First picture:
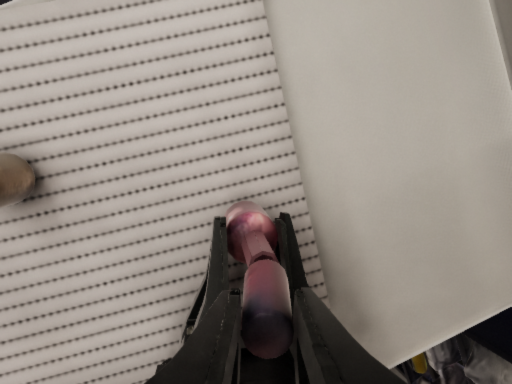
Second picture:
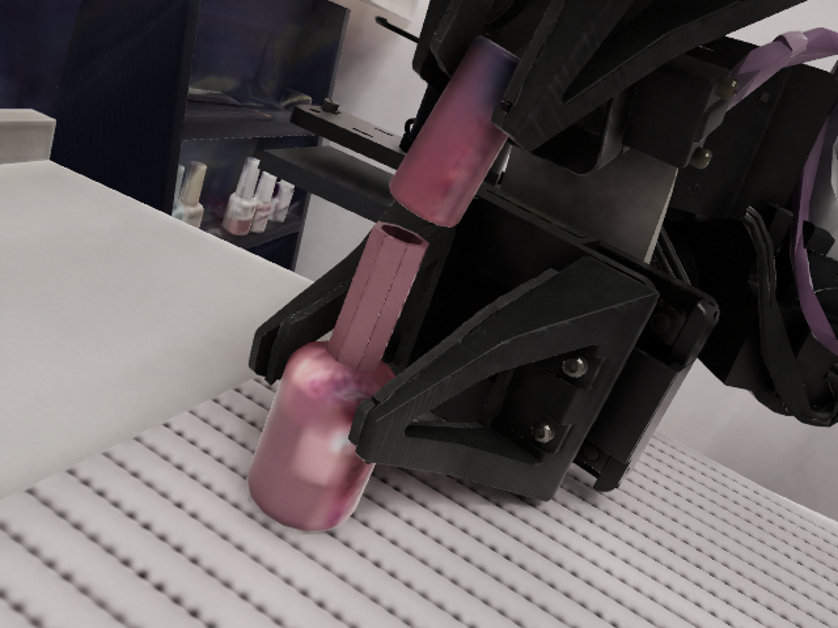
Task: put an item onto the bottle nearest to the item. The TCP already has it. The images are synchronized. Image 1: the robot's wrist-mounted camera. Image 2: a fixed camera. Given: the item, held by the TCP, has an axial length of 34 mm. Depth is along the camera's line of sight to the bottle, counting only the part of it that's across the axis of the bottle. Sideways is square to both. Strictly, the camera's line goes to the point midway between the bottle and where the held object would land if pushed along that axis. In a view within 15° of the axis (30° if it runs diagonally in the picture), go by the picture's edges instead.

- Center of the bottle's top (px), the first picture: [264, 266]
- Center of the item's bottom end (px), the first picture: [265, 279]
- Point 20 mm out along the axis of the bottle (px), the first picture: [274, 289]
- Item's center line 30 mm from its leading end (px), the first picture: [267, 328]
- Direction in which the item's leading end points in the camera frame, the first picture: [0.01, -0.19, 0.98]
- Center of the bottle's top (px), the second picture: [401, 234]
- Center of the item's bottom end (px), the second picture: [421, 207]
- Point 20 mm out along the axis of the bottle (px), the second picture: [438, 140]
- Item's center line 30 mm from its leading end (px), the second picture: [500, 71]
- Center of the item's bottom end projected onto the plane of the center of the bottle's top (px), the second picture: [410, 235]
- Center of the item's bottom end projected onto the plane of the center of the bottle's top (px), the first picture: [262, 272]
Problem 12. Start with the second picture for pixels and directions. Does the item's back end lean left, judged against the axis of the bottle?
No
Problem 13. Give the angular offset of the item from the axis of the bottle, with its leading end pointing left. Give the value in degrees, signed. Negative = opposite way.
8
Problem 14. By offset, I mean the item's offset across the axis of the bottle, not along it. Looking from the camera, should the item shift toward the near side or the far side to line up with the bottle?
Near side
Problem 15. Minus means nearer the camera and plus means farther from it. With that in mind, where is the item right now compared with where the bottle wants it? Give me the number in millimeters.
+1.9 mm
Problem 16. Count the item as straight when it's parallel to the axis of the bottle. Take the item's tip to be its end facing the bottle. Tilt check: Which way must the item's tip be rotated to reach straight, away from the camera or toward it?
The tip must be rotated 3° toward the camera.
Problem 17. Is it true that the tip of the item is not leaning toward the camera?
Yes
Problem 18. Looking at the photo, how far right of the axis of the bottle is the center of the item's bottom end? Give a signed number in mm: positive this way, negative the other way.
1.8
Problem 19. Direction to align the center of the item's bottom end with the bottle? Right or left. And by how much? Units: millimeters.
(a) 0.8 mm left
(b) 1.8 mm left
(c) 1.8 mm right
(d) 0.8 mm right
b
